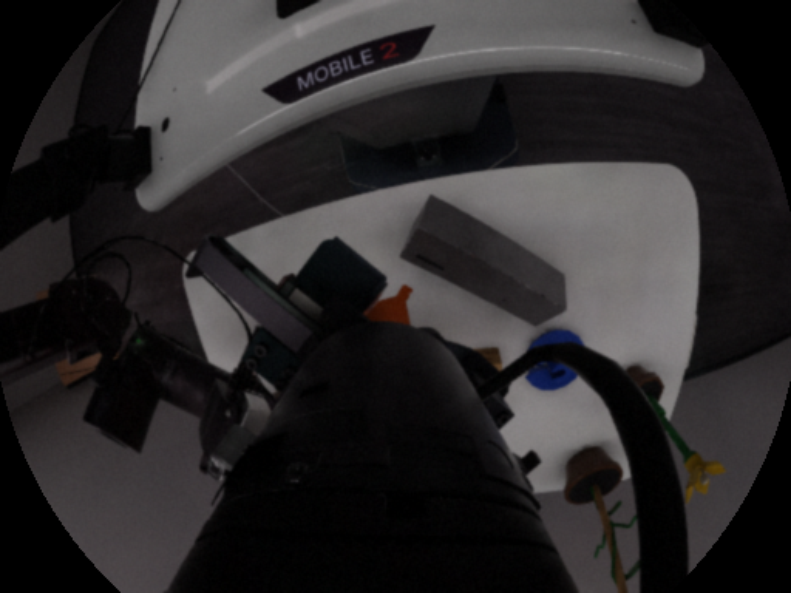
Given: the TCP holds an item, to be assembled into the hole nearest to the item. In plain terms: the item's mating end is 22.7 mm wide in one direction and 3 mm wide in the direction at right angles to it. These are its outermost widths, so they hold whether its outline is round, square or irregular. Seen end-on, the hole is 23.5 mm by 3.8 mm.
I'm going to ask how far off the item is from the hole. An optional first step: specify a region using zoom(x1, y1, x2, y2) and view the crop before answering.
zoom(290, 220, 450, 380)
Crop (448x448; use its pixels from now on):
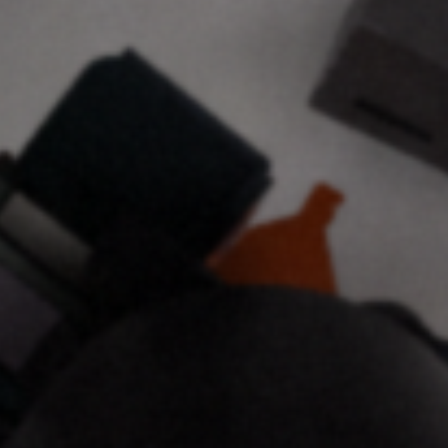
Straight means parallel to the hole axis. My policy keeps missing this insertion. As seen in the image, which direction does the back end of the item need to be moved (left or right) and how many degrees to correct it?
Right, 10 degrees
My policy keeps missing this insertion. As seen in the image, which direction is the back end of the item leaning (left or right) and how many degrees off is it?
Left, 10 degrees
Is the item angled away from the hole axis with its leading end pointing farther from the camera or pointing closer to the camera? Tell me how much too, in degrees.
3 degrees farther
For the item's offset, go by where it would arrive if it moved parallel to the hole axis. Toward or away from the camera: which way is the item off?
Away from the camera
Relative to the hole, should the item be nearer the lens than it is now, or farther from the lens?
Nearer
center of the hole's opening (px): [393, 120]
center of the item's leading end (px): [331, 190]
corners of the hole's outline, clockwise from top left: [356, 97], [435, 136], [429, 143], [350, 104]
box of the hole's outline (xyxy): [350, 97, 435, 143]
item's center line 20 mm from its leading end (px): [295, 248]
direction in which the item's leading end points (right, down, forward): [0.45, -0.71, 0.54]
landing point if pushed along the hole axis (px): [354, 123]
